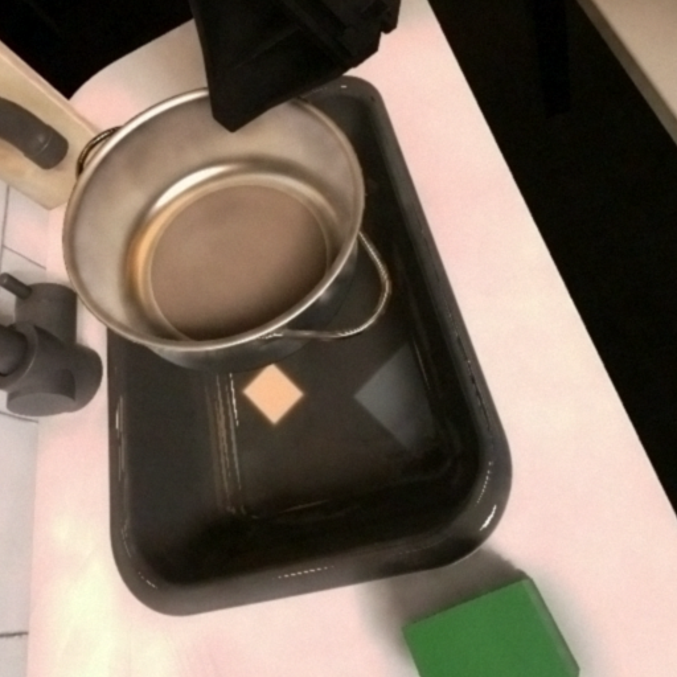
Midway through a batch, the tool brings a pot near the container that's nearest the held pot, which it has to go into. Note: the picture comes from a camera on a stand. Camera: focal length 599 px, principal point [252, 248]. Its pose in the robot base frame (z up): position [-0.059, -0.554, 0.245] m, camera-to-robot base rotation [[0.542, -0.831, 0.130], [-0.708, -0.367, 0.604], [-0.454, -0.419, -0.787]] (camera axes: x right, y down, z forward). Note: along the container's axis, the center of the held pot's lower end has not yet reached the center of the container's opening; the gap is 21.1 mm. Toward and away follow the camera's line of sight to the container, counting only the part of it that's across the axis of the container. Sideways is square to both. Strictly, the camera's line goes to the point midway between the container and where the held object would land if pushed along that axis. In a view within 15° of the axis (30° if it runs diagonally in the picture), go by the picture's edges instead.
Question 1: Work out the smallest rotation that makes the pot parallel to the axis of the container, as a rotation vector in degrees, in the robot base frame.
[-12, -10, 0]

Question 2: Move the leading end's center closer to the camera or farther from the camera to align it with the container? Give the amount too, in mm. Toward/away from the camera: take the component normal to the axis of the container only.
Closer, 10.1 mm

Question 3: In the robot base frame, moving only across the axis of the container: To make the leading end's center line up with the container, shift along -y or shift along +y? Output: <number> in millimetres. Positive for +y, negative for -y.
-8.6

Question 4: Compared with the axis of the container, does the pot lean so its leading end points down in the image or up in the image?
Down

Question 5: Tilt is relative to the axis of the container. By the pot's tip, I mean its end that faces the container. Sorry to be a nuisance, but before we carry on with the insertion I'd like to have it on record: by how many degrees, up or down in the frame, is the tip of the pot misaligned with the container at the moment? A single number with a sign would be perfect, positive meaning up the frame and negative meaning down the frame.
-11°

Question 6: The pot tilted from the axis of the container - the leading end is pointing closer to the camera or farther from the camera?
Farther

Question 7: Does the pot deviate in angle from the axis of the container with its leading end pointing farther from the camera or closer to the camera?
Farther

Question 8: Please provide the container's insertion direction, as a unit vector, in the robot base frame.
[0.00, 0.00, -1.00]
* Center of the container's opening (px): [255, 306]
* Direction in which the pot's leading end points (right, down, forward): [0.21, 0.47, 0.86]
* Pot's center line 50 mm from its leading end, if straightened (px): [177, 210]
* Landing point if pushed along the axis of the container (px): [256, 278]
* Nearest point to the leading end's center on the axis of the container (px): [234, 290]
